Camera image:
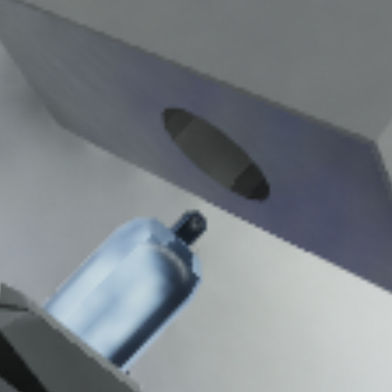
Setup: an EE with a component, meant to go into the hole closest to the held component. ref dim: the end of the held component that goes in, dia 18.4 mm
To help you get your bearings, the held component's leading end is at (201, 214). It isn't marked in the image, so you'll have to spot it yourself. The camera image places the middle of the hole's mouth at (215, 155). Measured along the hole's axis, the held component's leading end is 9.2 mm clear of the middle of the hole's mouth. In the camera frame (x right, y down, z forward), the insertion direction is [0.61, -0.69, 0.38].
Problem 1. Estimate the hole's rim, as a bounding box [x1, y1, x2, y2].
[161, 107, 269, 200]

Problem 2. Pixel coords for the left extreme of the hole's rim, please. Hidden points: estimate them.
(162, 111)

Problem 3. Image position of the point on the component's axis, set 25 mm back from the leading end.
(103, 317)

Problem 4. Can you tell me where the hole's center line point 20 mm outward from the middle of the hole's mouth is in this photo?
(143, 240)

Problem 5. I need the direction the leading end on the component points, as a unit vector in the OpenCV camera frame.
[0.69, -0.71, 0.15]

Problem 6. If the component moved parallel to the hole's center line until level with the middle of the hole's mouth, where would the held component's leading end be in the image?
(233, 176)

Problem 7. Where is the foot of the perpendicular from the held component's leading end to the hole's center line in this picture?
(182, 193)

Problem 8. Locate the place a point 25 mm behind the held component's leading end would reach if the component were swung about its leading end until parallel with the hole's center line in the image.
(111, 323)

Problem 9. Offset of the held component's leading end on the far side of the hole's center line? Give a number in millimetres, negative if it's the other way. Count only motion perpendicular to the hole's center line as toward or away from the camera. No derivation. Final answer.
2.4

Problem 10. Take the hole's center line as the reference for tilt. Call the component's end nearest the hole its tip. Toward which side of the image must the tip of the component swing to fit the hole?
Left

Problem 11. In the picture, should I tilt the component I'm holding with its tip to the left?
Yes

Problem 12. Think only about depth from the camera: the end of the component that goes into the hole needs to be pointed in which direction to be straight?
Away from the camera

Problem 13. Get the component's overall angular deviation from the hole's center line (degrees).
13.8°
